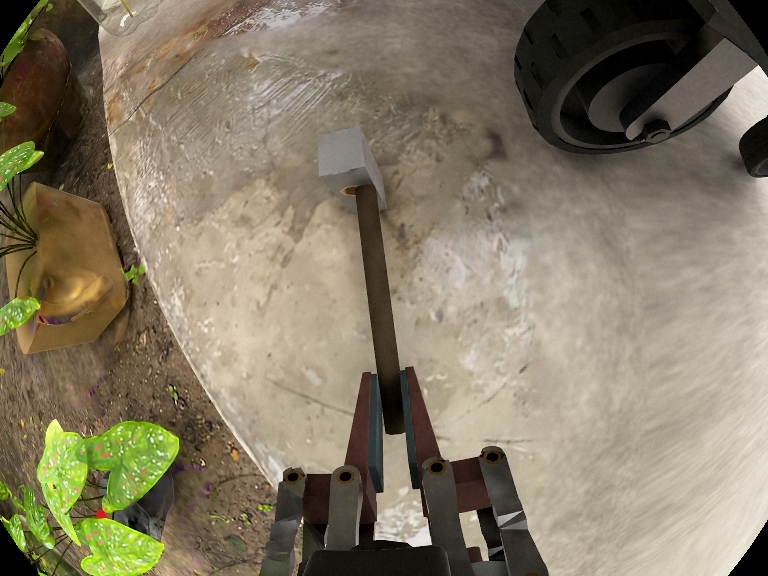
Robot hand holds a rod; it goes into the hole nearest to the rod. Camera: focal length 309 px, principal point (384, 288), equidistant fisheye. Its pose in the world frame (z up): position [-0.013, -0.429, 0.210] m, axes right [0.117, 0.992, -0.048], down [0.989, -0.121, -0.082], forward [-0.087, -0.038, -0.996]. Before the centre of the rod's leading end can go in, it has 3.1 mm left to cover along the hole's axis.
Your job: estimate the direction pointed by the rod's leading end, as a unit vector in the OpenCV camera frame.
[-0.13, -0.99, 0.09]
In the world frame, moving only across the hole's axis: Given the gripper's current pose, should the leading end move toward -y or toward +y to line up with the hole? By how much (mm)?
-y, 6.6 mm
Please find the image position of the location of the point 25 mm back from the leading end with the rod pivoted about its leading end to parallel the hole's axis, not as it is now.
(370, 230)
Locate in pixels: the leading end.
(365, 188)
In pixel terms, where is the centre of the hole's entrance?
(355, 190)
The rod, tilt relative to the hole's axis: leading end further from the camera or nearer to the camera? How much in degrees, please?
0°
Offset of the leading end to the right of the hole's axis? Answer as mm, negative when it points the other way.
5.9
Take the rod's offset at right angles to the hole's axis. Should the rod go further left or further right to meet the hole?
left
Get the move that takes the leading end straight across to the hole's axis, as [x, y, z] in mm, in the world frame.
[0.1, -6.6, -8.8]
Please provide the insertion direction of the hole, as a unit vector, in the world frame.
[-1.00, -0.01, 0.00]
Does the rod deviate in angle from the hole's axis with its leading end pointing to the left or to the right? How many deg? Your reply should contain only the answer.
0°
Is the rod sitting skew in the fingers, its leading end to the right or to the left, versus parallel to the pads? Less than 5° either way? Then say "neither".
neither
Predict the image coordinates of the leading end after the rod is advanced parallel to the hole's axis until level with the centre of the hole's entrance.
(364, 183)
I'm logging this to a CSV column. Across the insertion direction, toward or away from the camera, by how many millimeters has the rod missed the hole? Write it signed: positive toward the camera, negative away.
9.3
